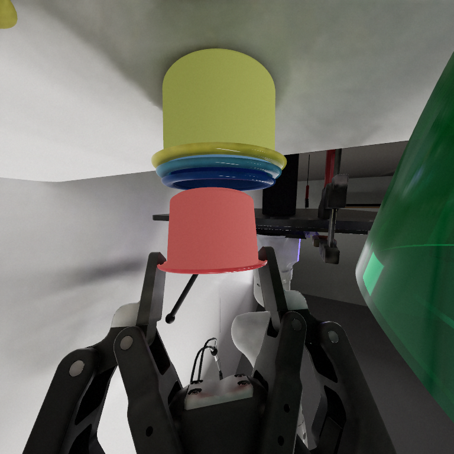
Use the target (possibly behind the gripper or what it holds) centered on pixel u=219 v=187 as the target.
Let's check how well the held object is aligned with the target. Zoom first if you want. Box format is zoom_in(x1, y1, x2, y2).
zoom_in(120, 120, 340, 340)
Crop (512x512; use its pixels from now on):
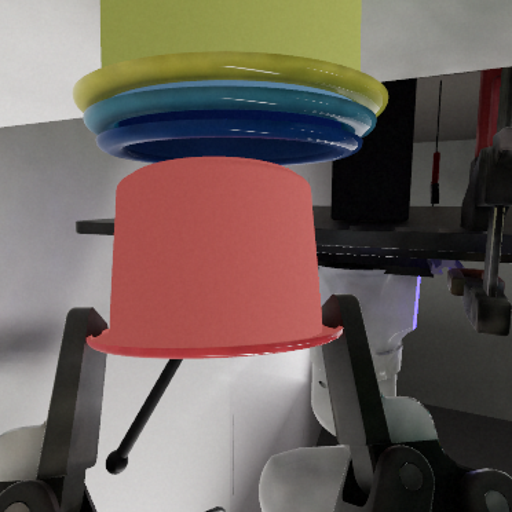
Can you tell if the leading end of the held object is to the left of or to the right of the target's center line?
Left
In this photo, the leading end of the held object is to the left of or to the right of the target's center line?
Left
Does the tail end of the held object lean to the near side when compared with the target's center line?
Yes
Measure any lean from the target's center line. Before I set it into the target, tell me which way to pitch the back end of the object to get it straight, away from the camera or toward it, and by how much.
Away from the camera by 14.1°
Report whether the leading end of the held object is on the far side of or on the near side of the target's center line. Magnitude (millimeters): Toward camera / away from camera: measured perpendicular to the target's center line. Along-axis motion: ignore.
Can't tell exactly from this view: somewhere between 10 mm to the near side and 5 mm to the far side. A closer look or another angle would help.
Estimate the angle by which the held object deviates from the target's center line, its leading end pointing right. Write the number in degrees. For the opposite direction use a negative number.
-0.6
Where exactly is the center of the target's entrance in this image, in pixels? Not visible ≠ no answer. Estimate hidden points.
x=231, y=156
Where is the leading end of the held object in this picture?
x=215, y=187
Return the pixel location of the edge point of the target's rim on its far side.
x=229, y=166
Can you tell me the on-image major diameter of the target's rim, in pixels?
219 px
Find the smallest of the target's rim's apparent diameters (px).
28 px
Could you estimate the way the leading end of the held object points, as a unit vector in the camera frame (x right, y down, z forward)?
[-0.03, -0.99, 0.11]
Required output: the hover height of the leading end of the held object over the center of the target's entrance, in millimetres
9 mm
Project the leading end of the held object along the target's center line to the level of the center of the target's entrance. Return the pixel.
x=215, y=156
